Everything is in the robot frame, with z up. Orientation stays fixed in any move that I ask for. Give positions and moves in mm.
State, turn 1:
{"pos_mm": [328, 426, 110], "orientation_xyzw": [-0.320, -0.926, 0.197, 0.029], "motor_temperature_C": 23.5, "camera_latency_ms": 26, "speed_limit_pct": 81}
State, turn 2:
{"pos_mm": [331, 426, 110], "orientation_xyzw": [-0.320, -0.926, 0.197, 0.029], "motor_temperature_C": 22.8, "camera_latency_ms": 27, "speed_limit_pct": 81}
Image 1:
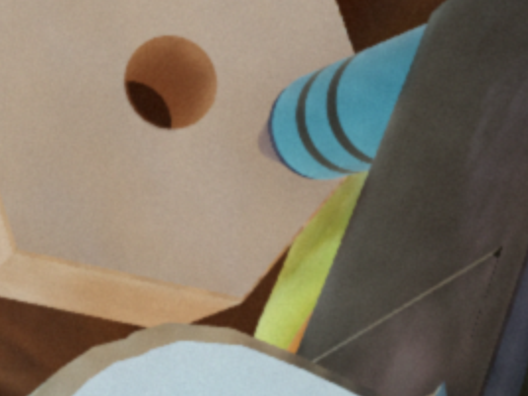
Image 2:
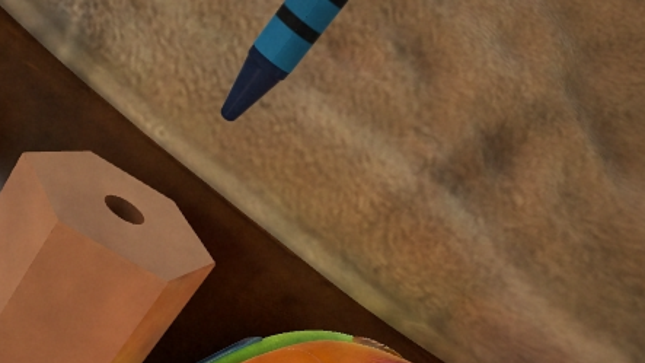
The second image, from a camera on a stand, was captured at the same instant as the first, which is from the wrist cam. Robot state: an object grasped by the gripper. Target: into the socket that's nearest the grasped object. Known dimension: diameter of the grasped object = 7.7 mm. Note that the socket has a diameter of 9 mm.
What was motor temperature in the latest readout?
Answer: 22.8 C
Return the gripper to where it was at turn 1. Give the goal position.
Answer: [328, 426, 110]
